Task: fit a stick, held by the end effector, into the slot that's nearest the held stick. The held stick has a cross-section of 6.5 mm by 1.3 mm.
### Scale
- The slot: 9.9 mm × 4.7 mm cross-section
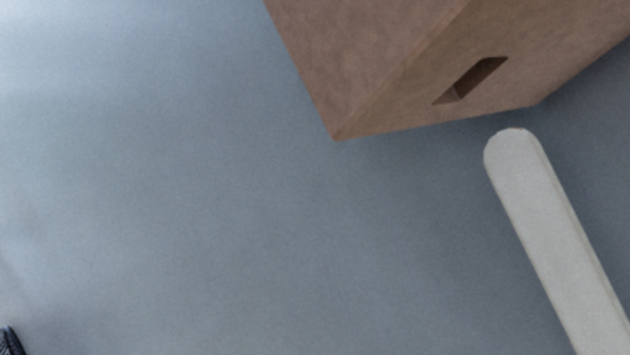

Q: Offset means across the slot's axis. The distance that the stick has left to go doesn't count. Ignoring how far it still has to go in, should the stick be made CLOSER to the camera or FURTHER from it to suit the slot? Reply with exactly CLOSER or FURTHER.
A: FURTHER
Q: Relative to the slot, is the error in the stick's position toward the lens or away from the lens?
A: Toward the lens
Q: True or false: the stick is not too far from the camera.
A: True
